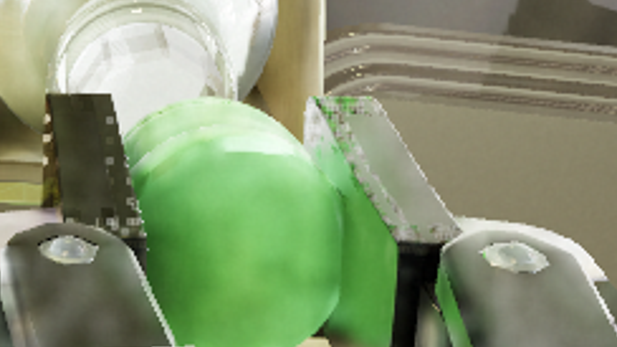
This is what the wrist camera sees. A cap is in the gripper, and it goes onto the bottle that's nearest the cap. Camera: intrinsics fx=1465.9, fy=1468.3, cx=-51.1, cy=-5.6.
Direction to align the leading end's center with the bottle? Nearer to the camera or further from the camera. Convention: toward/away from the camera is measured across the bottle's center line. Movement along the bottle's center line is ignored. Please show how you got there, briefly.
Leading end at (203, 203), bottle at (151, 128)
Gap along the axis ≈ 9.4 mm
Pushed straight on, it lands at (195, 176)
Its miss has a component of 57.8 px further from the camera
Scale that way ≈ 7.98 px/mm
Offset = 57.8 / 7.98 = 7.2 mm
=> Nearer

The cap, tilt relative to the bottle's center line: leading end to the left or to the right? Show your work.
Leading end at (203, 203)
10 mm back along its center line: (218, 232)
If it were straight, that would be at (213, 235)
The difference has a component of 6.1 px to the right
At about 9.38 px/mm, that's 6.1 / 9.38 = 0.7 mm
Its rear end leans asin(0.7 / 10) = 4° that way, so its leading end points to the left
=> Left

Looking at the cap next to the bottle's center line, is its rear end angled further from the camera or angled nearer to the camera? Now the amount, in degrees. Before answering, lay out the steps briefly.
Leading end at (203, 203)
10 mm back along its center line: (218, 232)
If it were straight, that would be at (213, 235)
The difference has a component of 1.8 px nearer to the camera
At about 8.82 px/mm, that's 1.8 / 8.82 = 0.2 mm
Its rear end leans asin(0.2 / 10) = 1° that way, so its leading end points further from the camera
=> Nearer, 1°

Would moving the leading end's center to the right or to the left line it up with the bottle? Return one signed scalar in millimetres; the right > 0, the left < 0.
-3.4

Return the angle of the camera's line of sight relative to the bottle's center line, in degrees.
17°

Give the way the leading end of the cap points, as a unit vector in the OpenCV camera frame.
[0.01, -0.17, 0.99]

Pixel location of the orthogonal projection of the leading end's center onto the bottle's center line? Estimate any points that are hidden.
(157, 152)
